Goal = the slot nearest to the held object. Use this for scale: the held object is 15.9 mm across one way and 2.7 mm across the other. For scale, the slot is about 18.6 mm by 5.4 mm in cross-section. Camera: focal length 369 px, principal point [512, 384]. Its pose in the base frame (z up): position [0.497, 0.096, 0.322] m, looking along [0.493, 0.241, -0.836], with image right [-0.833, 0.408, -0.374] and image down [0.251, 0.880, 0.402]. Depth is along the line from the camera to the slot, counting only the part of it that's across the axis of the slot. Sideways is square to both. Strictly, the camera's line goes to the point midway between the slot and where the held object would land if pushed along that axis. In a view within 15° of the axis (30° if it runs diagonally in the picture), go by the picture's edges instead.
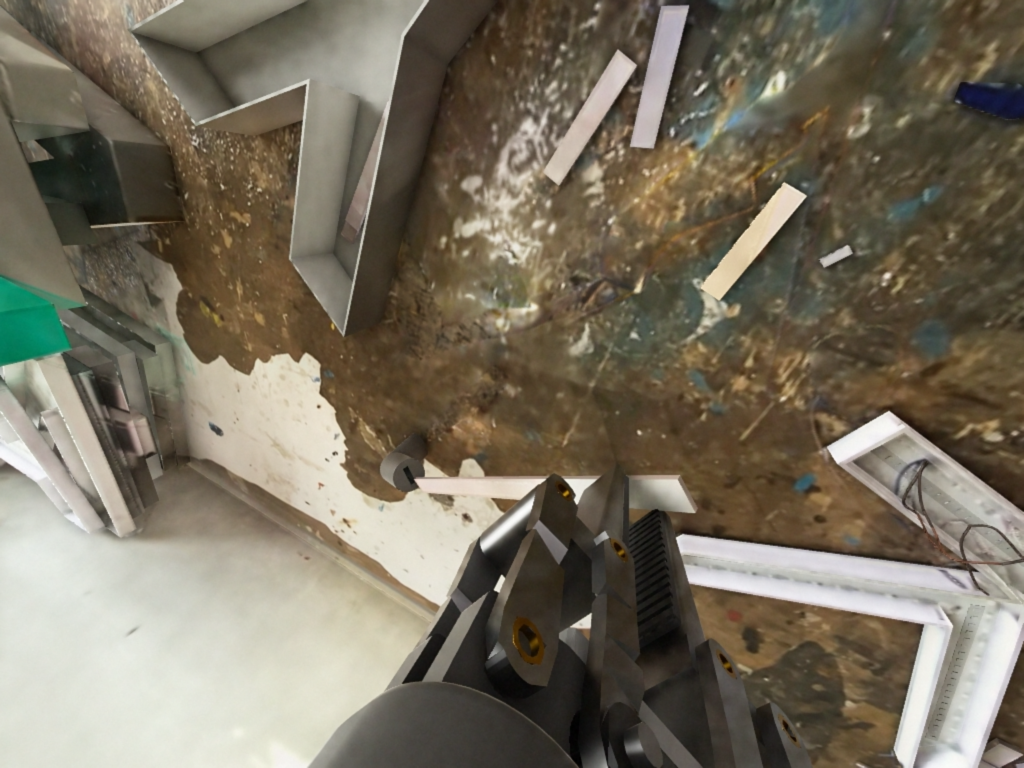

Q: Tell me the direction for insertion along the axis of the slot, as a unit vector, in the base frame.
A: [0.88, 0.00, -0.48]

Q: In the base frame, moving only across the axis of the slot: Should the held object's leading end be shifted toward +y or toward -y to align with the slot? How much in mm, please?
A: -y, 7.7 mm

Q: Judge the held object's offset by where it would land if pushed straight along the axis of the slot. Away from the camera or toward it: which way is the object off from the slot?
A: away

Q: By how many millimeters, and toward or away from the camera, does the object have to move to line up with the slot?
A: 7.4 mm toward the camera.

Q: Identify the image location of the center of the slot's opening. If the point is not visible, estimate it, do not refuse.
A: [409, 475]

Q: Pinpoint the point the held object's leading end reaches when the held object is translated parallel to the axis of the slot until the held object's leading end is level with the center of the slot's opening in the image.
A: [413, 481]

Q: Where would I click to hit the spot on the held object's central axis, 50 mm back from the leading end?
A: [442, 485]

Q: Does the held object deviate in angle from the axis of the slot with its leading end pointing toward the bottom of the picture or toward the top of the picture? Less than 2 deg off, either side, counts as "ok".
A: Down

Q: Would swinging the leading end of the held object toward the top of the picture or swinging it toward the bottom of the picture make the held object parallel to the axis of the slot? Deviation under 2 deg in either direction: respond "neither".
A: Up

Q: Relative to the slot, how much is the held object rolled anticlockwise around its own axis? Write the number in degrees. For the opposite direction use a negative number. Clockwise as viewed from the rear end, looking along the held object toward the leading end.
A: 4

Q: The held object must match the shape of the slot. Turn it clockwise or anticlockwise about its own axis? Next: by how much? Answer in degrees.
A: Clockwise, 4 deg

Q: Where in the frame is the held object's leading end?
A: [419, 484]

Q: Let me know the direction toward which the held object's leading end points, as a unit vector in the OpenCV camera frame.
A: [-0.58, 0.20, 0.79]

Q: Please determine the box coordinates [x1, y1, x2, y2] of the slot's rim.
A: [402, 466, 415, 484]
